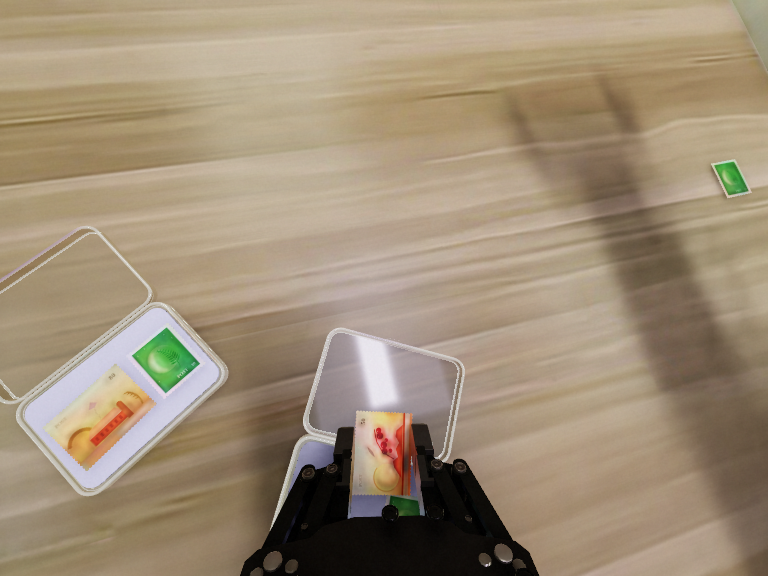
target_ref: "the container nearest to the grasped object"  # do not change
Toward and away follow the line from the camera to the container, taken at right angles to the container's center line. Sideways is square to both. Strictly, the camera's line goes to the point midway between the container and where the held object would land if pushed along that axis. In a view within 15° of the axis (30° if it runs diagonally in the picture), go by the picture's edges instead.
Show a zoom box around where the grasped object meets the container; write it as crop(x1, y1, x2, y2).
crop(180, 116, 640, 576)
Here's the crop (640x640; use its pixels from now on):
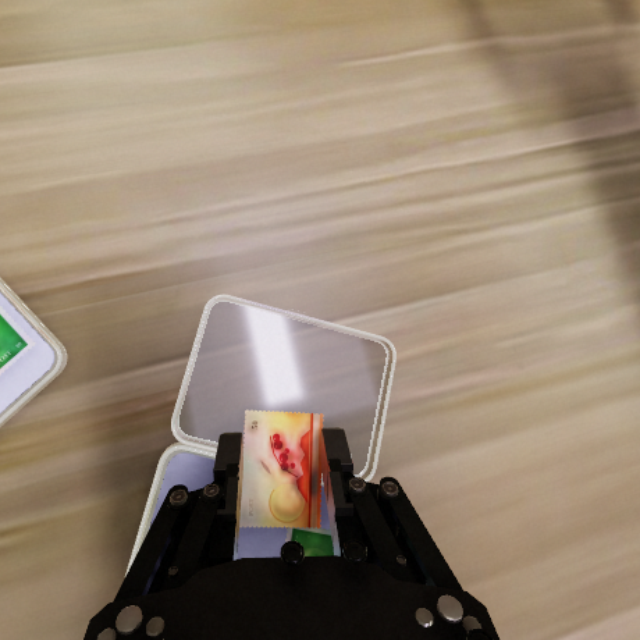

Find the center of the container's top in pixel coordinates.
[270, 465]

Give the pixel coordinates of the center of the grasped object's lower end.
[282, 467]

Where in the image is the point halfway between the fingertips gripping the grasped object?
[282, 446]

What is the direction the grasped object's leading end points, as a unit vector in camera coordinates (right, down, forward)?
[-0.03, 0.22, 0.98]

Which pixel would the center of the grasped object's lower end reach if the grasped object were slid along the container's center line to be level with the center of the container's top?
[281, 465]

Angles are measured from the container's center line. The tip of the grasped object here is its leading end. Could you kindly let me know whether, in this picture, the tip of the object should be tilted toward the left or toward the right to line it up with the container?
The tip should be tilted toward the left.

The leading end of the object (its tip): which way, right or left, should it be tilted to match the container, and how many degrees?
Left, 6°

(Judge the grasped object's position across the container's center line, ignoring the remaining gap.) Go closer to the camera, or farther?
Closer.

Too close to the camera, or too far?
Too far.
